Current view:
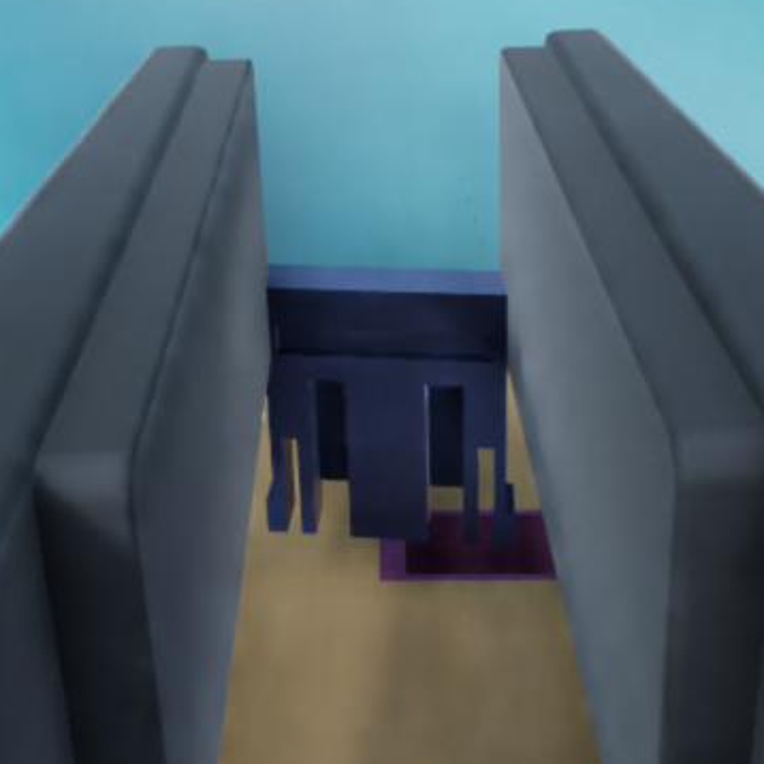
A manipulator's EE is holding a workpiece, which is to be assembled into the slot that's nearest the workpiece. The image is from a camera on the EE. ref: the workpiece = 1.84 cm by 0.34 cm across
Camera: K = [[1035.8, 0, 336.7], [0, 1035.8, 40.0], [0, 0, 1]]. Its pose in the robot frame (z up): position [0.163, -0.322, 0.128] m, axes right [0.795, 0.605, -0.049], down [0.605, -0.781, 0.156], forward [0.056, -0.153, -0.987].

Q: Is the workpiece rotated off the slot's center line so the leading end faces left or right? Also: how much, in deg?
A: 0°
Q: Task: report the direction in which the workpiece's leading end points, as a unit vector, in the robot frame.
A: [0.63, -0.77, -0.12]
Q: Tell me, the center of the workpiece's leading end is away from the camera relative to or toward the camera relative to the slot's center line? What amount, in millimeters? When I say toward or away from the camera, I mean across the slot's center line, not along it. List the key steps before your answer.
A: Leading end at (391, 522), slot at (546, 542)
Gap along the axis ≈ 4.1 mm
Pushed straight in, it lands at (392, 572)
Its miss has a component of 36.2 px toward the camera
Scale that way ≈ 8.27 px/mm
Offset = 36.2 / 8.27 = 4.4 mm
Answer: Toward, 4.4 mm
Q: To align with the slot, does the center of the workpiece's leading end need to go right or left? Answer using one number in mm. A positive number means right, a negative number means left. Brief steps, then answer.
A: Leading end at (391, 522), slot at (546, 542)
Gap along the axis ≈ 4.1 mm
Pushed straight in, it lands at (392, 572)
Its miss has a component of 154.8 px left
Scale that way ≈ 12.92 px/mm
Offset = 154.8 / 12.92 = 12.0 mm
Answer: +12.0
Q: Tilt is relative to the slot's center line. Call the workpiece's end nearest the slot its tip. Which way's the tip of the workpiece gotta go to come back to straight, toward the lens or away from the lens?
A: Toward
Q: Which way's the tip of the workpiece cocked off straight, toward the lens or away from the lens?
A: Away
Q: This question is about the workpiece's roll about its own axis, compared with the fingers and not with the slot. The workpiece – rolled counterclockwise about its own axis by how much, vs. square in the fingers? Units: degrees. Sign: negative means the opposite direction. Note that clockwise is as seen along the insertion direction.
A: -7
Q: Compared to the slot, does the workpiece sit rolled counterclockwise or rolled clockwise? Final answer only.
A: Clockwise
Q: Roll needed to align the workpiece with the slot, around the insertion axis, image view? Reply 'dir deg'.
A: ccw 6
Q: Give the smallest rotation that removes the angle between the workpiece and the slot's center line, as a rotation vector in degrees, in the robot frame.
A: [-5, -4, 0]
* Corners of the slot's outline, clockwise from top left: (403, 515), (676, 513), (704, 573), (406, 574)
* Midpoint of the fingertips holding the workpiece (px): (380, 198)
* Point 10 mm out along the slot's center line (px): (546, 425)
